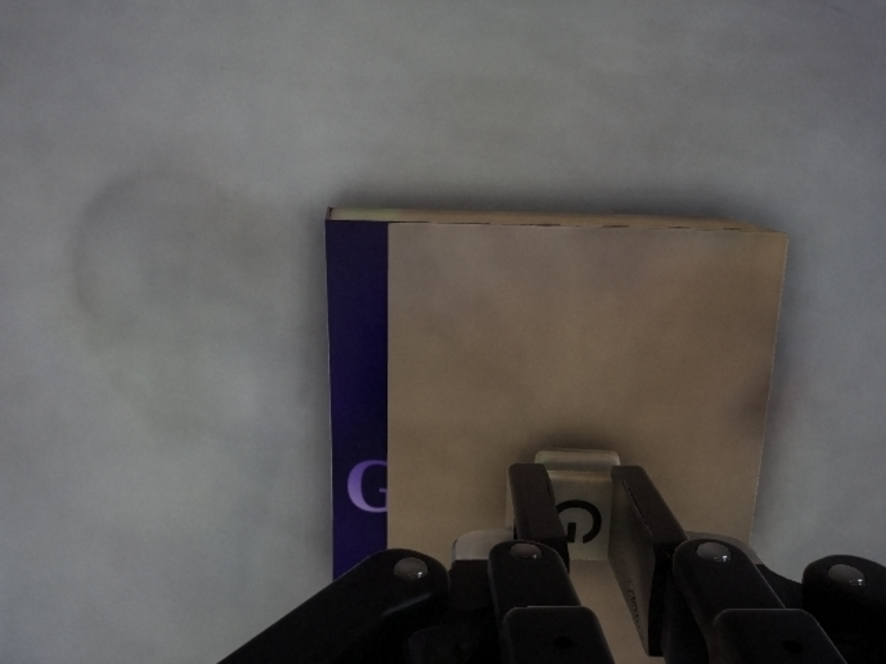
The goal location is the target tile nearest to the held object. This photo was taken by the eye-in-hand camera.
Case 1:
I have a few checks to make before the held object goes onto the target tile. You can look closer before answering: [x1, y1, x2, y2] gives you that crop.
[450, 400, 650, 600]
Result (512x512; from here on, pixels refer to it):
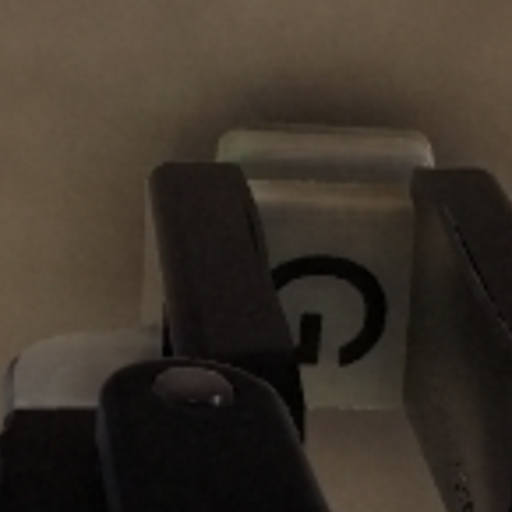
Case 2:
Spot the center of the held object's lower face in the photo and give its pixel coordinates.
(303, 281)
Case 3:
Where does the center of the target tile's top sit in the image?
(321, 253)
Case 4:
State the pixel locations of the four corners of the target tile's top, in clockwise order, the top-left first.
(220, 148), (438, 159), (420, 355), (208, 343)
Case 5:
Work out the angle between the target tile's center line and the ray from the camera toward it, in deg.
27°
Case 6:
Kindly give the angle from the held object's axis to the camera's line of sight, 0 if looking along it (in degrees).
29°
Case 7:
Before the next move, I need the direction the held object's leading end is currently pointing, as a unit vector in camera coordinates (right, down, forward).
[0.00, -0.26, 0.97]
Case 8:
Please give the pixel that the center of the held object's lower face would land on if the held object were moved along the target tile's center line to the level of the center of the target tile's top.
(295, 241)
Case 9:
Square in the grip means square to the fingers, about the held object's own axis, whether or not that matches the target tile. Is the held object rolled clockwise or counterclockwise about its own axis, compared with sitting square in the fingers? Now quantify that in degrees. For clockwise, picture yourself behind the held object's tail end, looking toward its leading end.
clockwise, 1°
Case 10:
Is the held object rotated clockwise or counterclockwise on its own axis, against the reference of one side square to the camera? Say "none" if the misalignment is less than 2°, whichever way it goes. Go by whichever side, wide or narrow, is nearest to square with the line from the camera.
clockwise
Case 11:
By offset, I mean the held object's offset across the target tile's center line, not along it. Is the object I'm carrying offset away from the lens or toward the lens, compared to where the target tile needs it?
It's offset toward the lens.
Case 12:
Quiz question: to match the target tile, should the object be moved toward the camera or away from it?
Away from it
